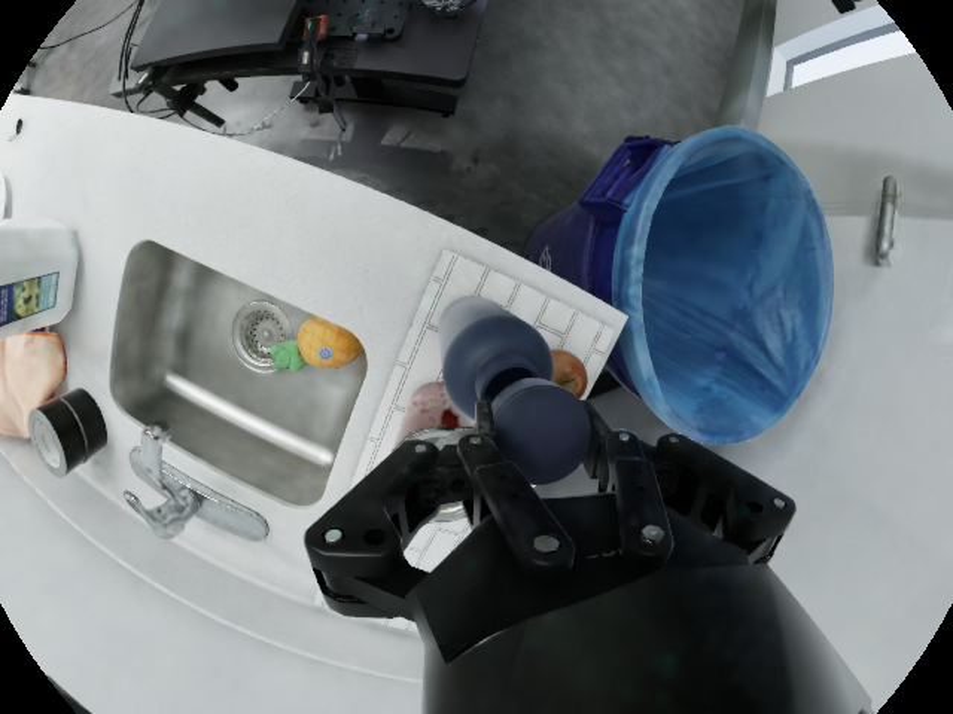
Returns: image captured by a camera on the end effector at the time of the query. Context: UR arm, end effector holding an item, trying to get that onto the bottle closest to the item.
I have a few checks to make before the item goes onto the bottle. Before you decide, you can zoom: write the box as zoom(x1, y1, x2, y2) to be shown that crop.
zoom(460, 320, 630, 490)
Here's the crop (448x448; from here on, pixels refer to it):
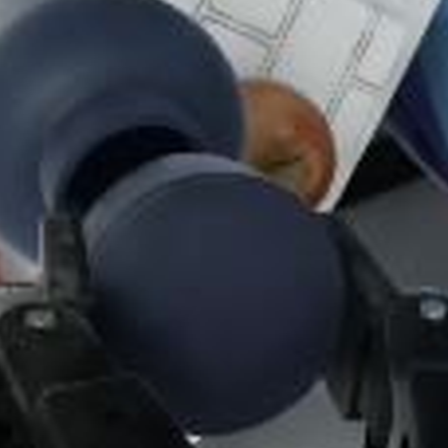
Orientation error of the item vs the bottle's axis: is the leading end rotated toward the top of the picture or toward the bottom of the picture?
Down
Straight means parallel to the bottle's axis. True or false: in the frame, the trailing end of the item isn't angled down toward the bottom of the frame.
True
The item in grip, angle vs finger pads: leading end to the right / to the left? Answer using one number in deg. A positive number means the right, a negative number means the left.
0.4
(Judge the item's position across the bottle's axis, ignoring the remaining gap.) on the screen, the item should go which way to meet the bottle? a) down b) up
b
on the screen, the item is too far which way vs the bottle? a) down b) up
a
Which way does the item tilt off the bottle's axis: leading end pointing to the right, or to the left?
Right
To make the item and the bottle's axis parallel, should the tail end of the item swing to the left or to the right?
Right
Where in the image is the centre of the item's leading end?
(189, 269)
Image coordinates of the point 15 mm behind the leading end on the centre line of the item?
(203, 290)
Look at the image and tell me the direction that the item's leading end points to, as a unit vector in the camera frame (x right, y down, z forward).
[-0.01, -0.05, 1.00]
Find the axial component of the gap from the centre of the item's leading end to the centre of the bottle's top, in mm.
21.2
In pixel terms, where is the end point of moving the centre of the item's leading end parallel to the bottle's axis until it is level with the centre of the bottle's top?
(162, 226)
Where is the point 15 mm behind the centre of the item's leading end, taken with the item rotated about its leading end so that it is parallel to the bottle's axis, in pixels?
(212, 306)
